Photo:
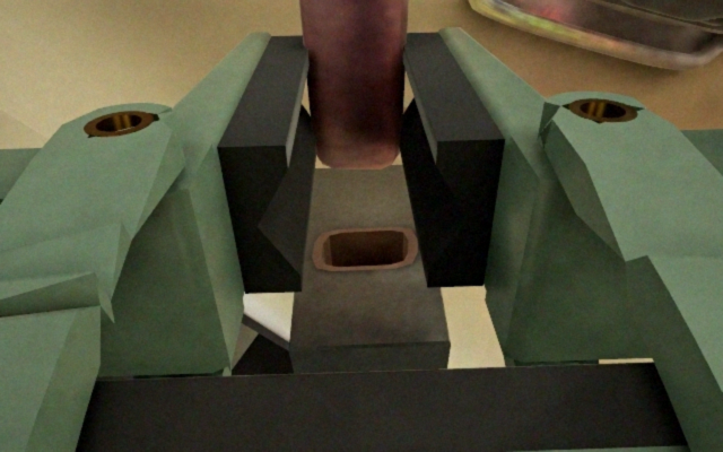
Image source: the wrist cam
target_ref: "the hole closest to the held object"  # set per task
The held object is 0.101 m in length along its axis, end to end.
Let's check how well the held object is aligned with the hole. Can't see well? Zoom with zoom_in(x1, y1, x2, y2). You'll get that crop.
zoom_in(150, 0, 570, 420)
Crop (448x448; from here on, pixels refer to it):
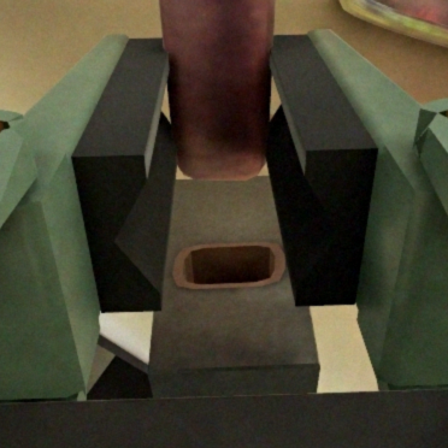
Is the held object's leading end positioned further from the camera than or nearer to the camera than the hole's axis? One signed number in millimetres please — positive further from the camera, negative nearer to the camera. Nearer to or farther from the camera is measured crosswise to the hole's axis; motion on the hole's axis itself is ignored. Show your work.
Leading end at [224, 173], hole at [229, 264]
Gap along the axis ≈ 24.0 mm
Pushed straight in, it lands at [228, 256]
Its miss has a component of 8.1 px further from the camera
Scale that way ≈ 3.08 px/mm
Offset = 8.1 / 3.08 = 2.6 mm
So: 2.6
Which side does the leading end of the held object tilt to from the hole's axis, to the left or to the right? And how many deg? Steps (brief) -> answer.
Leading end at [224, 173]
30 mm back along its center line: [219, 27]
If it were straight, that would be at [217, 27]
The difference has a component of 2.4 px to the right
At about 6.04 px/mm, that's 2.4 / 6.04 = 0.4 mm
Its tail end leans asin(0.4 / 30) = 1° that way, so its leading end points to the left
So: Left, 1 degree
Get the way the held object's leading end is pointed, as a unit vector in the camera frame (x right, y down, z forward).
[0.02, 0.72, 0.70]
